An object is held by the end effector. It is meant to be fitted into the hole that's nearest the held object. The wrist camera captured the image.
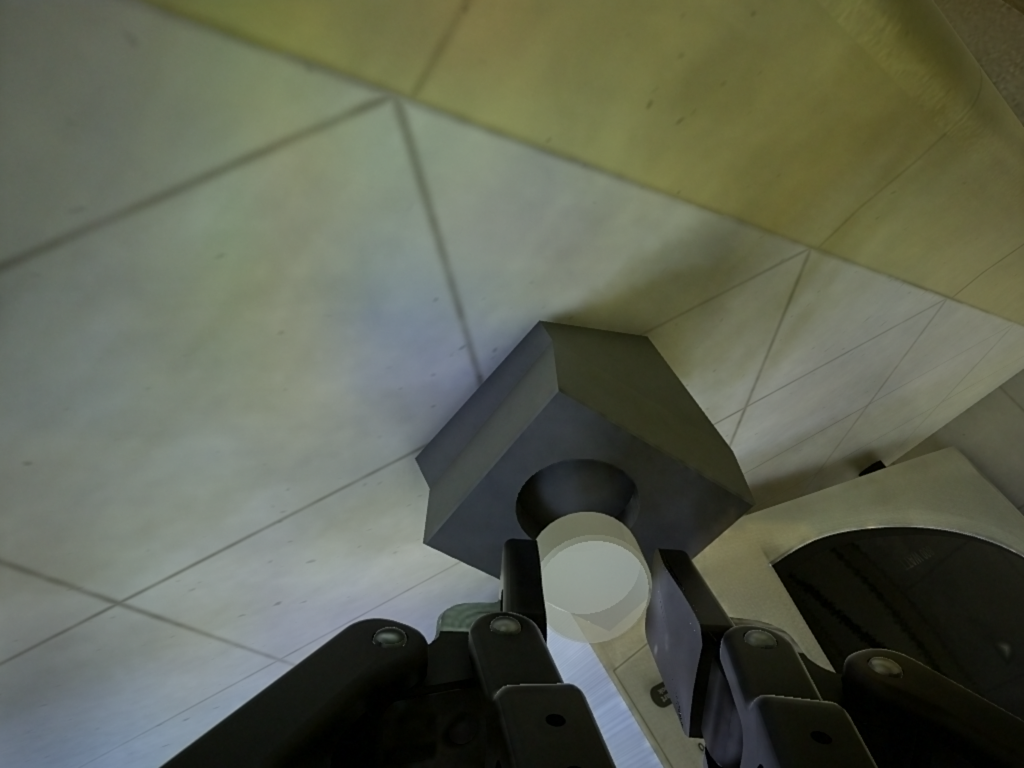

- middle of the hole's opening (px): [577, 507]
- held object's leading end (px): [584, 563]
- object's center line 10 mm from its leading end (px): [590, 585]
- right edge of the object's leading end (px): [640, 555]
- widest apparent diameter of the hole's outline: 125 px
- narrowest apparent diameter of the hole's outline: 93 px
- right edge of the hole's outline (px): [640, 500]
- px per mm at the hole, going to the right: 4.2
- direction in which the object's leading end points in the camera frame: [-0.04, -0.25, 0.97]
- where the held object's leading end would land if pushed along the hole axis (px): [581, 540]
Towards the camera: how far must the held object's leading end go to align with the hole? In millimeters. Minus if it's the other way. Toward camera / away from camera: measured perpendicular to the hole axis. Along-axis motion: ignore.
+11
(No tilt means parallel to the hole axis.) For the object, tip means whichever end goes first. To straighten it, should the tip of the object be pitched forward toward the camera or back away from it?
The tip should be pitched forward toward the camera.
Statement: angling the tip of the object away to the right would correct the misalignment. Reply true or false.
true
